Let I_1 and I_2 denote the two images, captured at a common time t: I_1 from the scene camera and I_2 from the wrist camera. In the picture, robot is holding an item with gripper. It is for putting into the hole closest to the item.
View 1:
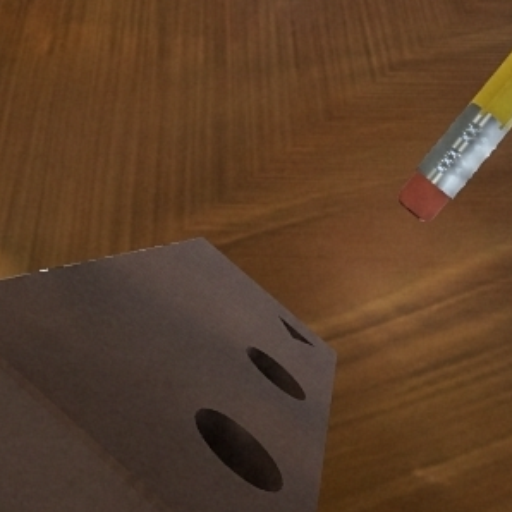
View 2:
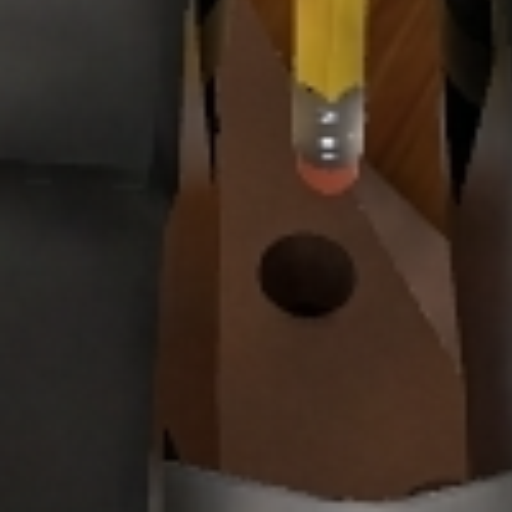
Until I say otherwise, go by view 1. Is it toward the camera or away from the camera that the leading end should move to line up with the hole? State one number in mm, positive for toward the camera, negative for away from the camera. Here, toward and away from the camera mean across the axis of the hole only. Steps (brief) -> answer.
View 1: leading end at (410, 212), hole at (275, 372)
View 2: leading end at (327, 170), hole at (307, 274)
Let g be the gap along the axis, d the offset away from view 1's camera, and s the offset to the right in view 1
s ≈ -0.1 mm
In view 1 it looks 31.4 mm out along the axis: 0.98 g + 0.22 d = 31.4
In view 2 it looks 11.8 mm out along the axis: 0.5 g + 0.81 d + 0.3 s = 11.8
Solving: g = 33.4 mm, d = -6.0 mm
Final answer: -6.0
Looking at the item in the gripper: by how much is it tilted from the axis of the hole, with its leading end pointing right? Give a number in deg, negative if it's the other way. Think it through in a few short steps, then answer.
Leading end at (410, 212)
10 mm back along its center line: (451, 162)
If it were straight, that would be at (452, 163)
The difference has a component of 0.6 px left
At about 6.58 px/mm, that's 0.6 / 6.58 = 0.1 mm
Its tail end leans asin(0.1 / 10) = 1° that way, so its leading end points right
Final answer: 1
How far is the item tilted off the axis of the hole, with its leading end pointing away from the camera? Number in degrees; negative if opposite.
0
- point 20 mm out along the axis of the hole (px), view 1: (355, 278)
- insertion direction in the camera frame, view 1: [-0.64, 0.77, 0.01]
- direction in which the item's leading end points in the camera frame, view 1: [-0.63, 0.77, 0.02]
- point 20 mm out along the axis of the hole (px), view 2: (307, 193)
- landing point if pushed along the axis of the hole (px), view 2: (324, 312)
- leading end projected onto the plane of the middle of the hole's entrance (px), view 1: (269, 379)
